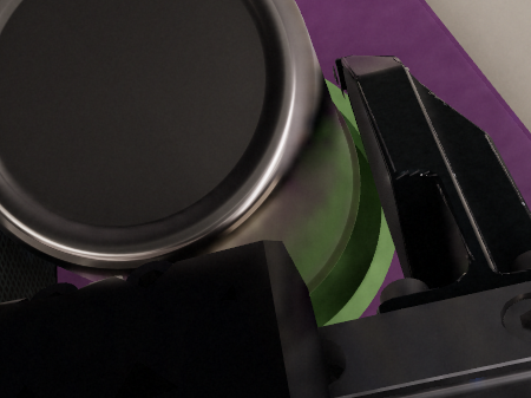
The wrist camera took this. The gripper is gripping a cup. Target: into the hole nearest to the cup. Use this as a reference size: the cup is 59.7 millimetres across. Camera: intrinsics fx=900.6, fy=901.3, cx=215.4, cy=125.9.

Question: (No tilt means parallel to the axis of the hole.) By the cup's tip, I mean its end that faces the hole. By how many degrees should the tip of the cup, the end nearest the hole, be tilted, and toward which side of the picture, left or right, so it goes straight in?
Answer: 2.8° to the right
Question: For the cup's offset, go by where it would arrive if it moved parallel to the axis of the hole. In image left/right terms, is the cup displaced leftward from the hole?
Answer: Yes
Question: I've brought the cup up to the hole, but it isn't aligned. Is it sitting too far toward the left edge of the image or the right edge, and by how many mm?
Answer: The left edge, 3.5 mm
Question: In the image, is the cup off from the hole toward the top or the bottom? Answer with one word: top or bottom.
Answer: top
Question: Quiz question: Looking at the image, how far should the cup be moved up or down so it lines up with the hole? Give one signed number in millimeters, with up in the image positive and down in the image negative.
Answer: -4.3 mm
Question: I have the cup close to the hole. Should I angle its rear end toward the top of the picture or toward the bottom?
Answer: Top
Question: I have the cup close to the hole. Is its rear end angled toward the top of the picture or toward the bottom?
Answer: Bottom
